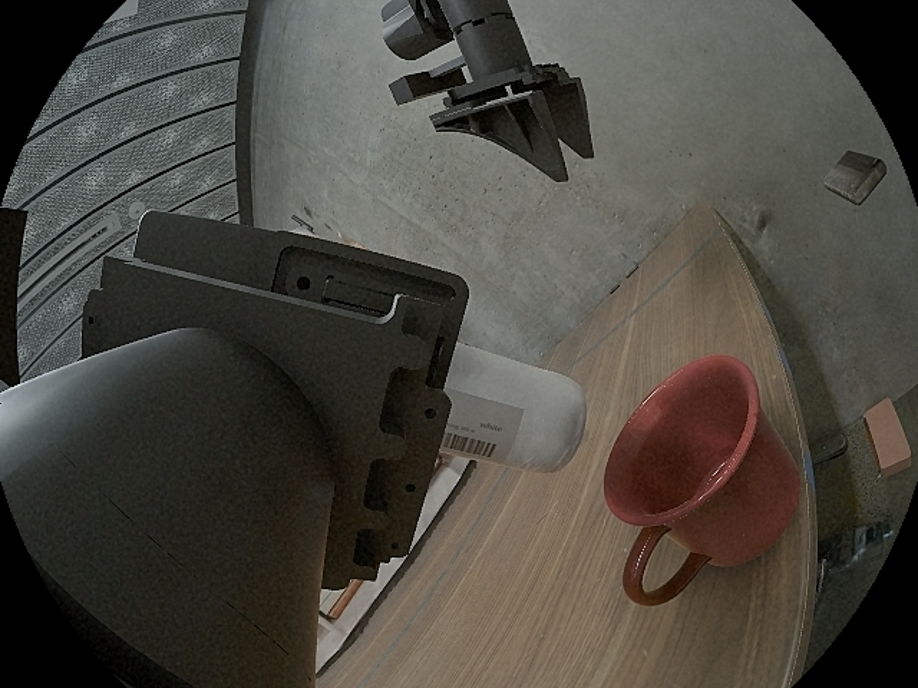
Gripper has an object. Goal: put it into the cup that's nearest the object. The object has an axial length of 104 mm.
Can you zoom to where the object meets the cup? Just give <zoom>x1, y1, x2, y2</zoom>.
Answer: <zoom>400, 268, 820, 688</zoom>
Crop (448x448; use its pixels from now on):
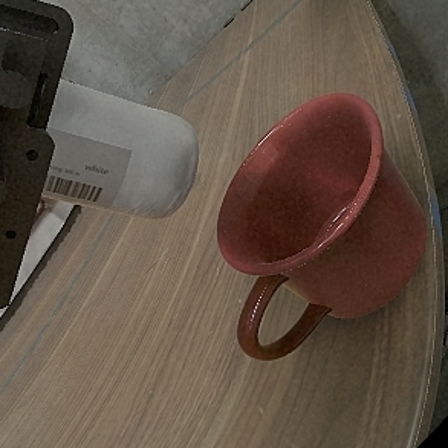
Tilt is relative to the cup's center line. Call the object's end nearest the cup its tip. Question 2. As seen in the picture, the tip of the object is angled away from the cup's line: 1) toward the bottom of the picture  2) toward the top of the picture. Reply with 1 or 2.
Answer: 2
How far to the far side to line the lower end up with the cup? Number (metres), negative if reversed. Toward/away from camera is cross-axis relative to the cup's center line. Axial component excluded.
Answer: -0.0187
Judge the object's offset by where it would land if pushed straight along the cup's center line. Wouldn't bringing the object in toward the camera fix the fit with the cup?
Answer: Yes
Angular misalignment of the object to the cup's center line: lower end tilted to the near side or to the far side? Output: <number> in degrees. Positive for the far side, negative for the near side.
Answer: 5
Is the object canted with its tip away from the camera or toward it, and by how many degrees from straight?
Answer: Tip away from the camera, 5°
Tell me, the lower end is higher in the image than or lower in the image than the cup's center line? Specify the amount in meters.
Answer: 0.0310 m lower
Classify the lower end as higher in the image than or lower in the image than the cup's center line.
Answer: lower
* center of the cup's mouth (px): (289, 174)
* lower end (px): (180, 171)
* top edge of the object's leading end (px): (195, 129)
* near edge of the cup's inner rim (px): (346, 210)
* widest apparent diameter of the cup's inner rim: 196 px
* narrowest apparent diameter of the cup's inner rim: 109 px
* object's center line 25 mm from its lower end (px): (130, 159)
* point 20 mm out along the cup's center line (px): (262, 149)
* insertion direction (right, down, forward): [0.78, 0.62, -0.05]
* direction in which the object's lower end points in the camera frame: [0.96, 0.28, 0.00]
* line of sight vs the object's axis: 68°
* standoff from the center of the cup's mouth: 0.0362 m
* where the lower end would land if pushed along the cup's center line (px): (231, 212)
